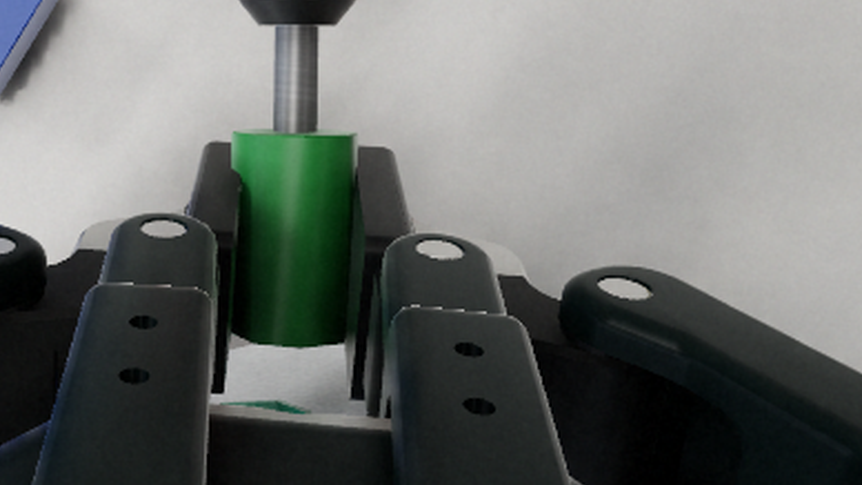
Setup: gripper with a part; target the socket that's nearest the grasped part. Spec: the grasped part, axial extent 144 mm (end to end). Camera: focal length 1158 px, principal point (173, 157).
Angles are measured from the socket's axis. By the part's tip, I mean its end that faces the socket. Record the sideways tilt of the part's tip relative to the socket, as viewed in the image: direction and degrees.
Left, 9°

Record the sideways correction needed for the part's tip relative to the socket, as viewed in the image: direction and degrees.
Right, 9°

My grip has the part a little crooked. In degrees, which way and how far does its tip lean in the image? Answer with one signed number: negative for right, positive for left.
9°

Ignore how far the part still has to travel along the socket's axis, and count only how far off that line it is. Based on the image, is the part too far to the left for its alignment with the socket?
No

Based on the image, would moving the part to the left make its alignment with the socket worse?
No

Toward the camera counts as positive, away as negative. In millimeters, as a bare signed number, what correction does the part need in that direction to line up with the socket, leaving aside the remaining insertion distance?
3.1

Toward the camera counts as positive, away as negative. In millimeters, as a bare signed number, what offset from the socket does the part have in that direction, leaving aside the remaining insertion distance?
-3.1

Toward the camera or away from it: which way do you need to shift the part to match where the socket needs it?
Toward
